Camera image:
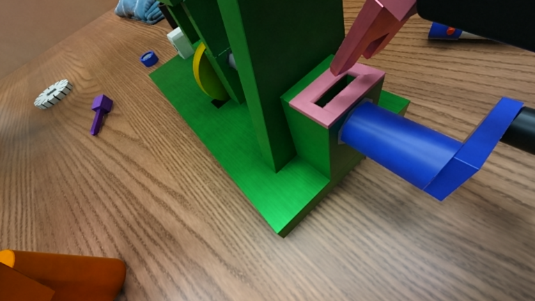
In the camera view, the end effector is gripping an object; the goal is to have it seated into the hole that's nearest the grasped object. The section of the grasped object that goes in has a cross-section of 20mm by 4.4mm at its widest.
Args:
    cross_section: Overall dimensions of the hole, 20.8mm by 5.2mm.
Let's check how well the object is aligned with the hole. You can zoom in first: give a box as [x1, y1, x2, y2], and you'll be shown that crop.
[270, 0, 440, 170]
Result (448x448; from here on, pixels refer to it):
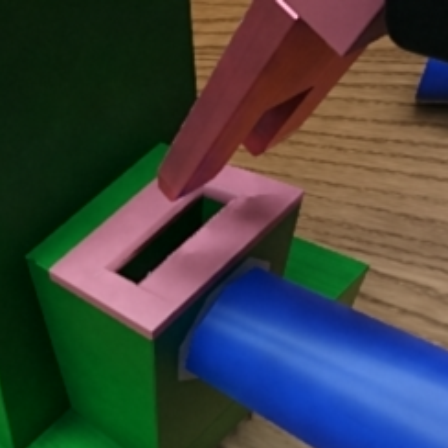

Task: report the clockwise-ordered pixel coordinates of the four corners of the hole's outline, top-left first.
[108, 266], [203, 183], [235, 195], [138, 282]

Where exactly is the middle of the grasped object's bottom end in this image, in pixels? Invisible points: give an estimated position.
[217, 166]

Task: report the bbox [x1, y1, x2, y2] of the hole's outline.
[108, 183, 235, 282]

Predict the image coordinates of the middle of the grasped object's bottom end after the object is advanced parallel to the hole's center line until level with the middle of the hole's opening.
[212, 231]

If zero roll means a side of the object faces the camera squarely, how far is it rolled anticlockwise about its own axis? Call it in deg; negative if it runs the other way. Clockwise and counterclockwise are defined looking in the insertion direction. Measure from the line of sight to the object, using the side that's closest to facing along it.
-21

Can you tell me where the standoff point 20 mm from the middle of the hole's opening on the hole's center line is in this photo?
[172, 95]

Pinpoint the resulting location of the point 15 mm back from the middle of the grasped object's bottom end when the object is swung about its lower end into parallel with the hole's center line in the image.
[228, 36]

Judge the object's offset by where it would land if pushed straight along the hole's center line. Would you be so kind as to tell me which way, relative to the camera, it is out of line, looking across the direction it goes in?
Toward the camera

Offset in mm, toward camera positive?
0.8 mm

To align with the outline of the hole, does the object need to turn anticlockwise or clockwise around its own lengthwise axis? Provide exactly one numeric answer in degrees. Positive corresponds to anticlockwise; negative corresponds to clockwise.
7

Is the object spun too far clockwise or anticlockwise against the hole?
clockwise

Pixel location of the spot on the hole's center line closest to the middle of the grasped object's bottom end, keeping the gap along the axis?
[172, 167]

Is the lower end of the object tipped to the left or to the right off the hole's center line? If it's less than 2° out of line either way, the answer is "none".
Left

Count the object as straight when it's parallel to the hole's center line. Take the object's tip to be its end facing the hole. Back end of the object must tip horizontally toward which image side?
Left

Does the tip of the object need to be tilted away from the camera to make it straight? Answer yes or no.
no

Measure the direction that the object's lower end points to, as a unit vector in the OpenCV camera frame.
[-0.10, 0.31, 0.95]

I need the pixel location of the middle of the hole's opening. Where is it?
[172, 230]

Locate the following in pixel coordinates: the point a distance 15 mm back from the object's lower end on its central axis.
[296, 54]

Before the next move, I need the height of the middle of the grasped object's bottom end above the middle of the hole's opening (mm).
10.6 mm
